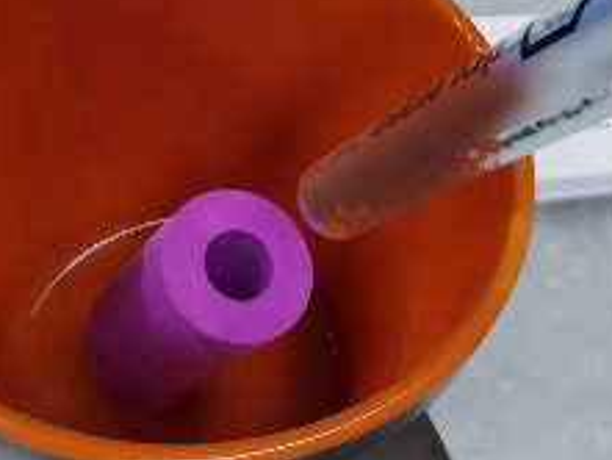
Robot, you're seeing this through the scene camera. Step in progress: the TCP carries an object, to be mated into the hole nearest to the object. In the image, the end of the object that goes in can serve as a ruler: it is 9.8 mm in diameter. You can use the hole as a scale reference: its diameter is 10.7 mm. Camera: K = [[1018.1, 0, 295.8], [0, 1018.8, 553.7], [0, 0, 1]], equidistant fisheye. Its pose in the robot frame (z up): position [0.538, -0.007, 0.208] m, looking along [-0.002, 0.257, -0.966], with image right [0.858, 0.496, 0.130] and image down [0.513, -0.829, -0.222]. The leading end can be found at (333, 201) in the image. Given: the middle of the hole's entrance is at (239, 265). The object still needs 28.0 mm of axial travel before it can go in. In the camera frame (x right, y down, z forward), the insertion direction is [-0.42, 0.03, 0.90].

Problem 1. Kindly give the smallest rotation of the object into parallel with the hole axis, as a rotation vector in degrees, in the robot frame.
[-6, 0, 2]
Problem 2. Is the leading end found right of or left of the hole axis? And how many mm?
right, 0.6 mm
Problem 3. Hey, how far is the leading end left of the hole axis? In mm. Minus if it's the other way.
-0.6
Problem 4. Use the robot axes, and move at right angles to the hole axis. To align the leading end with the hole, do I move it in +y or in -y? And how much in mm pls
-y, 0.3 mm
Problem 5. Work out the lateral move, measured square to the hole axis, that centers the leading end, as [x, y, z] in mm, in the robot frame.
[-0.5, -0.3, 0.2]
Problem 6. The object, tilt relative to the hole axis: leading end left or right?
right
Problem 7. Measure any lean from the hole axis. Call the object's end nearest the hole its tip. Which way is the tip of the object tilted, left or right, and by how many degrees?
Right, 3.4 degrees
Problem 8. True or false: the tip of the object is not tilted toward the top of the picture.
False
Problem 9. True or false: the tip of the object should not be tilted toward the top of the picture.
True
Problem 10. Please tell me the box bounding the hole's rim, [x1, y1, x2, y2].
[204, 230, 273, 301]
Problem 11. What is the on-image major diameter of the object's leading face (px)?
82 px
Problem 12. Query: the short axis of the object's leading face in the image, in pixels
72 px
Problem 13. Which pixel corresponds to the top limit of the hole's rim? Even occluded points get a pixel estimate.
(239, 230)
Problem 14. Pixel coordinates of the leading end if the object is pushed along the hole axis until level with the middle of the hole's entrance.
(243, 266)
